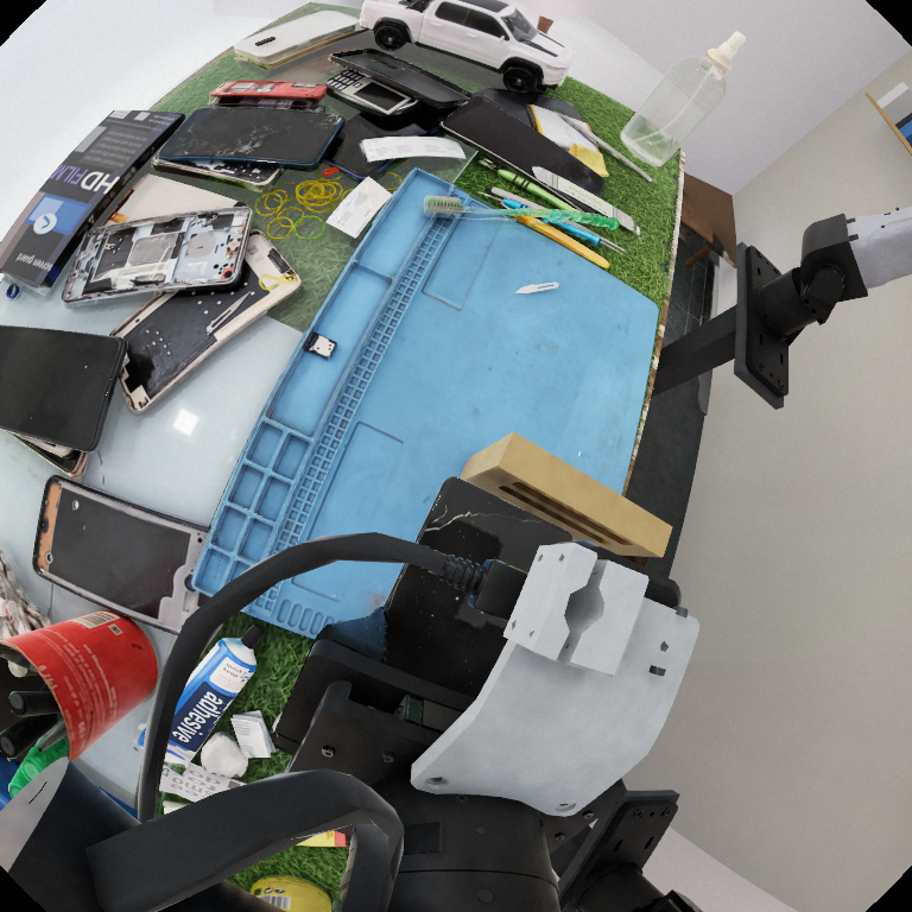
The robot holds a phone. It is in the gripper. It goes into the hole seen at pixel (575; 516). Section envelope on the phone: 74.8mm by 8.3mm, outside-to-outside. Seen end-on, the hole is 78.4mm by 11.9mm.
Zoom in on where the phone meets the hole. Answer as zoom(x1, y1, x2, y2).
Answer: zoom(350, 340, 790, 780)
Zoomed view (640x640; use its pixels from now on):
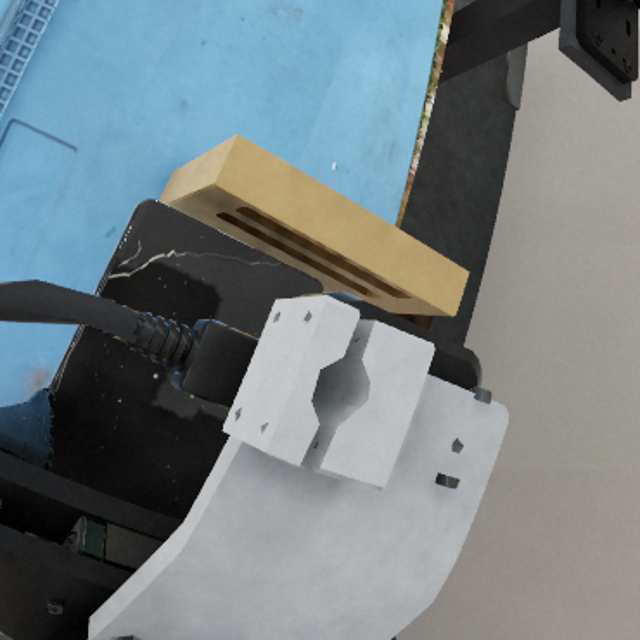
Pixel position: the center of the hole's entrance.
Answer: (328, 256)
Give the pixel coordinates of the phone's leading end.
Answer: (238, 240)
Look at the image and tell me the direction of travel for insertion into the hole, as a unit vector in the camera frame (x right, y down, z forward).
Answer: [0.43, -0.87, 0.26]
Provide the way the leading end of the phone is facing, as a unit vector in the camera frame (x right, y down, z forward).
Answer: [0.43, -0.89, 0.18]
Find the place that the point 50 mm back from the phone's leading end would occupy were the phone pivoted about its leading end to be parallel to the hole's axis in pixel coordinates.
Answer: (177, 371)
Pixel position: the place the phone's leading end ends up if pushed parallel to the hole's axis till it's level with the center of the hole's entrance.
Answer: (249, 214)
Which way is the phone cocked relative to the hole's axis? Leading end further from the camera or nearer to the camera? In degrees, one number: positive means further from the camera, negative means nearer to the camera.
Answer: -4.4
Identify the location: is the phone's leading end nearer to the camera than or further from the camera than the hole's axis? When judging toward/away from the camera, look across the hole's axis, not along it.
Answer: nearer
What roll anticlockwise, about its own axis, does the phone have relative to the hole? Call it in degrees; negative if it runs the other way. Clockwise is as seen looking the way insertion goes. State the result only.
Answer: 1.6
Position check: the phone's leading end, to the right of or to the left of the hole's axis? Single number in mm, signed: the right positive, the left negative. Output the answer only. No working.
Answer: -32
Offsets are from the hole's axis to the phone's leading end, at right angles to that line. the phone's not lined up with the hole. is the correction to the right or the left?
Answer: to the right
